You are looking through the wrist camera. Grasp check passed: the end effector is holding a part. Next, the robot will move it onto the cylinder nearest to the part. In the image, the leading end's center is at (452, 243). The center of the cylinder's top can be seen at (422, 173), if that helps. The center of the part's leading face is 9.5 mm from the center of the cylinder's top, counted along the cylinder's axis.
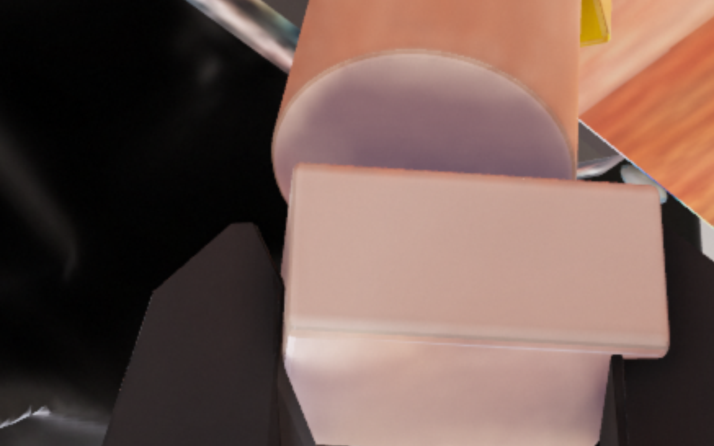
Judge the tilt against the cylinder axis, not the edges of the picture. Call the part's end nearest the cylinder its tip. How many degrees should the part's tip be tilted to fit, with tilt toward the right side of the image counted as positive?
7°

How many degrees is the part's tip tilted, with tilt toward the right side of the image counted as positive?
-7°

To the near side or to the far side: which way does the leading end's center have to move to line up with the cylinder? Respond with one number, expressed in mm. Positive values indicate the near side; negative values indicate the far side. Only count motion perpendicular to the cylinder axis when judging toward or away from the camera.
-1

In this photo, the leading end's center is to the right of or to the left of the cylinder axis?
right

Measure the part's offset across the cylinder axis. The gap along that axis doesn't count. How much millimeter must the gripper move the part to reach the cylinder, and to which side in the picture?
4 mm to the left

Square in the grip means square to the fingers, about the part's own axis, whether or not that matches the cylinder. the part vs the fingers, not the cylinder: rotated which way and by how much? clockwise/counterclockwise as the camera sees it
clockwise, 11°

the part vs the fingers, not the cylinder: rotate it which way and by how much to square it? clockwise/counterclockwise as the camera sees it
counterclockwise, 11°

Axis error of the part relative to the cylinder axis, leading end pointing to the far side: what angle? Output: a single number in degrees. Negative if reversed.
-20

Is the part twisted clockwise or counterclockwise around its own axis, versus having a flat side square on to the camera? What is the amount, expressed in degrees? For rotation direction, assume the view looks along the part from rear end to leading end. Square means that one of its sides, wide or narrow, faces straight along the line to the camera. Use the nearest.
clockwise, 8°

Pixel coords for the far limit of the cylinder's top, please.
(409, 280)

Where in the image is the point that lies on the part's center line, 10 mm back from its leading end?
(453, 350)

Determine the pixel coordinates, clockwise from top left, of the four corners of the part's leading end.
(292, 155), (660, 179), (581, 314), (277, 297)

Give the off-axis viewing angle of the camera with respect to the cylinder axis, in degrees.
42°

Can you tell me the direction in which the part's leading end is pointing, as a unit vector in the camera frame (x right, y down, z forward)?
[0.02, -0.87, 0.50]

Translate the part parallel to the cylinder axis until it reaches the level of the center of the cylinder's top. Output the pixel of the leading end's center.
(460, 172)
